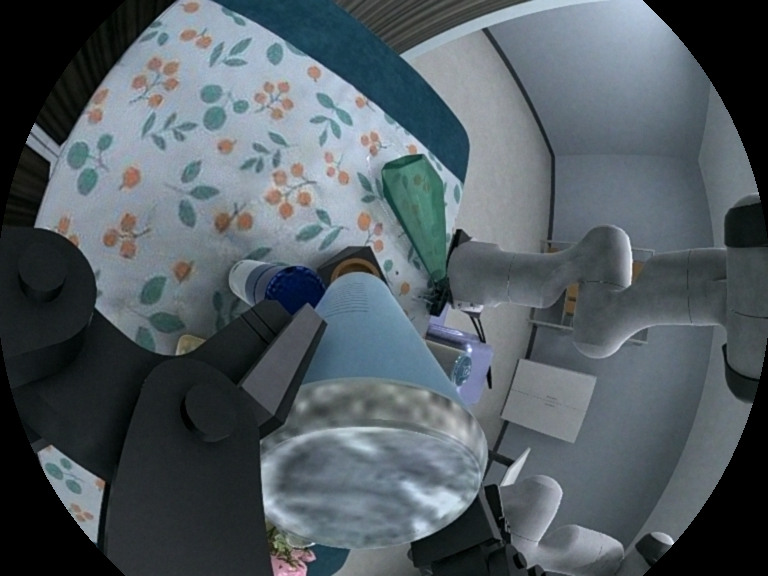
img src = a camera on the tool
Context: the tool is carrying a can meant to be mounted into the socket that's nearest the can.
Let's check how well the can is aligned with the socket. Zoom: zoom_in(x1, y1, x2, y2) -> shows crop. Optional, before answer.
zoom_in(140, 136, 580, 576)
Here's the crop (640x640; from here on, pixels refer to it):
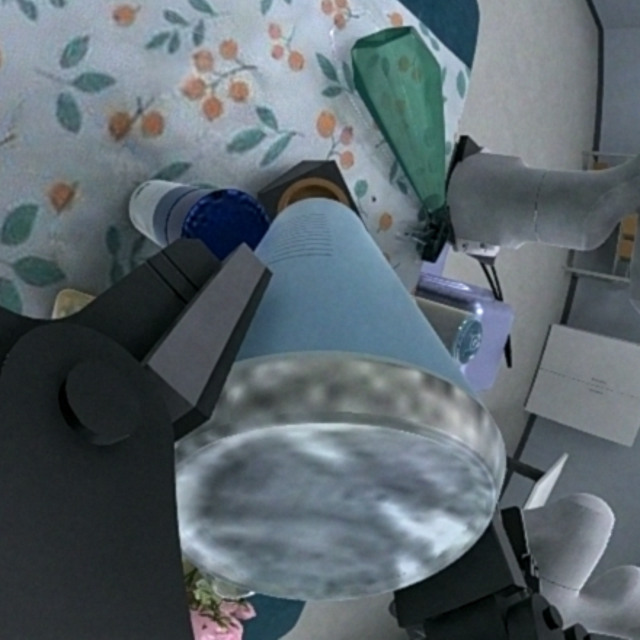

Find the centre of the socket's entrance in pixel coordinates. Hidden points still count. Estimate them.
[313, 214]

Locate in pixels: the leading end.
[317, 249]

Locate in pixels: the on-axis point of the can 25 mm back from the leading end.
[317, 265]

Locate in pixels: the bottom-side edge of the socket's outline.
[314, 244]

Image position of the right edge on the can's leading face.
[369, 249]

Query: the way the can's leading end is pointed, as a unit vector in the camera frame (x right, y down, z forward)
[-0.10, -0.19, 0.98]

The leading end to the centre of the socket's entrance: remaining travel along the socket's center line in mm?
Can't tell exactly when looking along the axis: about 139 to 174 mm. A look from the side would help.

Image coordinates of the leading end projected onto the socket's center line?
[316, 248]

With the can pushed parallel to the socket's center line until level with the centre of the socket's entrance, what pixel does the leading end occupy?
[314, 215]

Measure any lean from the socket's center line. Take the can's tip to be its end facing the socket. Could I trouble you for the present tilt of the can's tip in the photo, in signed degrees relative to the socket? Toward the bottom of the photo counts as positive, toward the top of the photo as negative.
-4°

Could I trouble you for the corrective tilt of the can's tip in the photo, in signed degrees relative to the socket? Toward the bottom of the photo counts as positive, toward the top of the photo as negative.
+4°

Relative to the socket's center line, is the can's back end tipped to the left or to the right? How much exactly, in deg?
1° left
